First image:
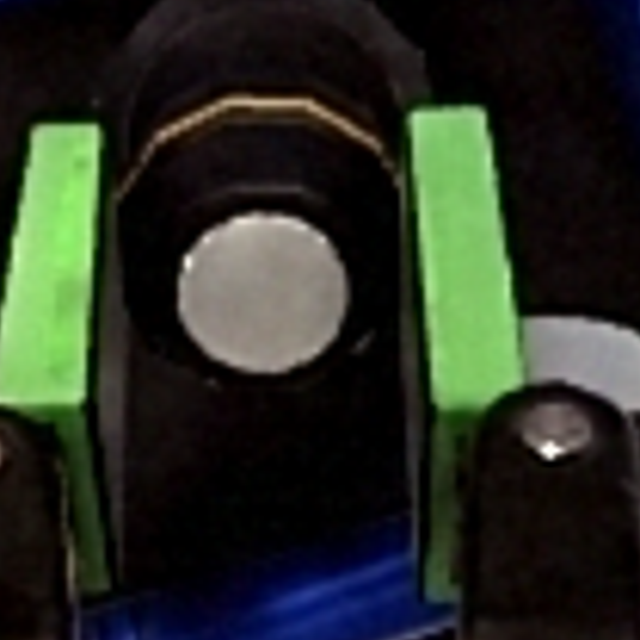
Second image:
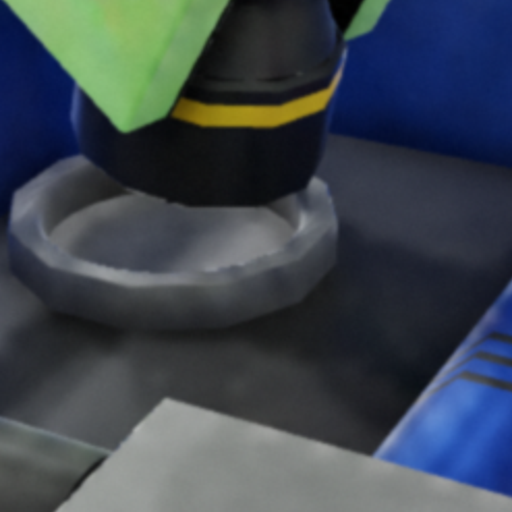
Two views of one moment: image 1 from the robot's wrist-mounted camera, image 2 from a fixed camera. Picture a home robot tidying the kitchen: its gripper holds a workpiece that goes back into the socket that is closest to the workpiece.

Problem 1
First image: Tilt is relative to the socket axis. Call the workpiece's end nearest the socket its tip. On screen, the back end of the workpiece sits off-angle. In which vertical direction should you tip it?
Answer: Up

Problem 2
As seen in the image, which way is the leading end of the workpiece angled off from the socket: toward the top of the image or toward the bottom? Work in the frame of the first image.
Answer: top

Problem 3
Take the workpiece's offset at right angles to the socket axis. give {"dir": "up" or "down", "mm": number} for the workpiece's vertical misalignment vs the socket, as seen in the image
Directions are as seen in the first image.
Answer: {"dir": "down", "mm": 4}

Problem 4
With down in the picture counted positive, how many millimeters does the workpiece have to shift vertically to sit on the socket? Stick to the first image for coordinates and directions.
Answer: -4 mm
